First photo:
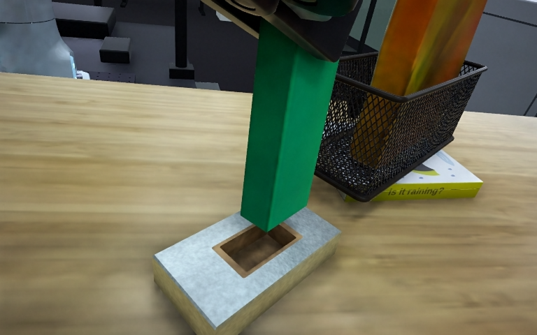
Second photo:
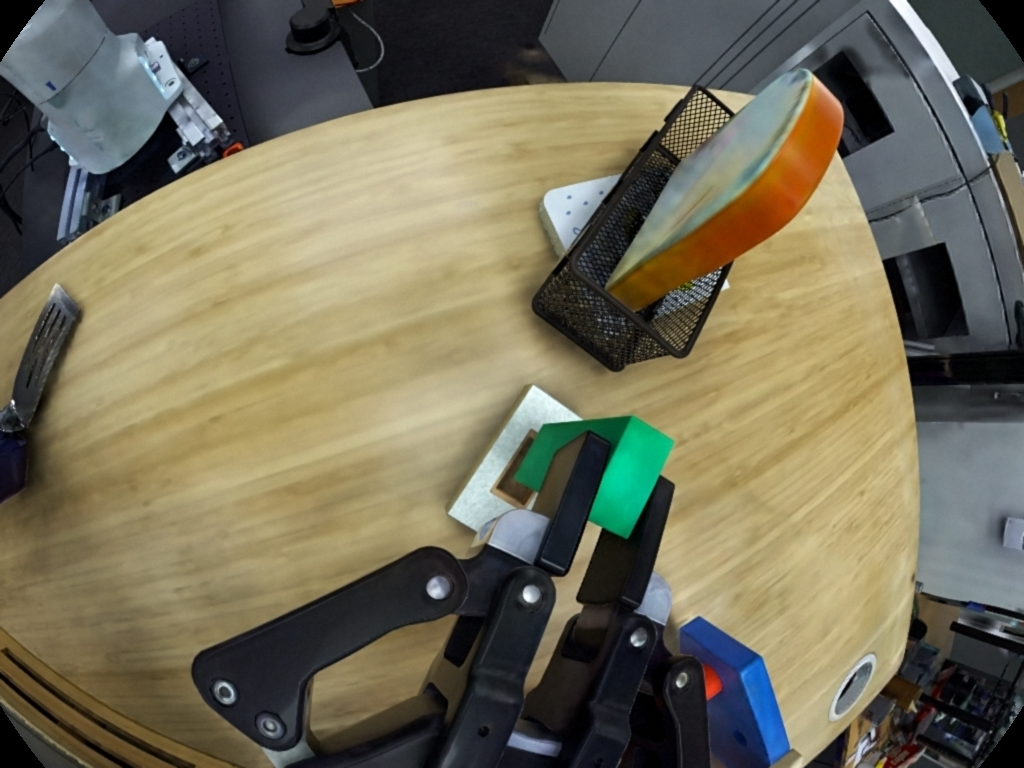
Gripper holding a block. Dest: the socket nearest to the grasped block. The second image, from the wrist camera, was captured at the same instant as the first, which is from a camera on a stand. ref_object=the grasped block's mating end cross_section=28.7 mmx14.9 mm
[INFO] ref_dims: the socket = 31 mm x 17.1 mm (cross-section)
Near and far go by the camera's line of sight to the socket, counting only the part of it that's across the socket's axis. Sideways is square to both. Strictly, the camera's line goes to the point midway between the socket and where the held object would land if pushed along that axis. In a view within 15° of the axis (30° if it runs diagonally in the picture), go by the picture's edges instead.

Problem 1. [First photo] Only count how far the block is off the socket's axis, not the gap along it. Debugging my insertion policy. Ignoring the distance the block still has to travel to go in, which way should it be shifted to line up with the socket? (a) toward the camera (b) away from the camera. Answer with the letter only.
a

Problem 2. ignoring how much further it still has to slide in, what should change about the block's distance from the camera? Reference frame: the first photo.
make it closer

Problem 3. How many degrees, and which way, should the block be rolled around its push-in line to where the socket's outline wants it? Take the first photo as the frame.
4° clockwise.

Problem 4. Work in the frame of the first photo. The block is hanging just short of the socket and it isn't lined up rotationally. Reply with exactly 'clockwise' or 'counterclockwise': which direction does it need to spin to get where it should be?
clockwise

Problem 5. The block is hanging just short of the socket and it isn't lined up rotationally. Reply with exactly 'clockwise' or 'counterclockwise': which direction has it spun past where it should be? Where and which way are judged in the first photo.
counterclockwise

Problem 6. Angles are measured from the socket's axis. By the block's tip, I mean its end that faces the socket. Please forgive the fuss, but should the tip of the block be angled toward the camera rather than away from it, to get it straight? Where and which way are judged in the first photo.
No

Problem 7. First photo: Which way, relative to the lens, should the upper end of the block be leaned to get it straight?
Toward the lens

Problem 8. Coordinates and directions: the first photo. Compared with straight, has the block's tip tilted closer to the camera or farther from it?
Closer to the camera.

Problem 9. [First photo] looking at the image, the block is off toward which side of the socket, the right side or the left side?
the right side
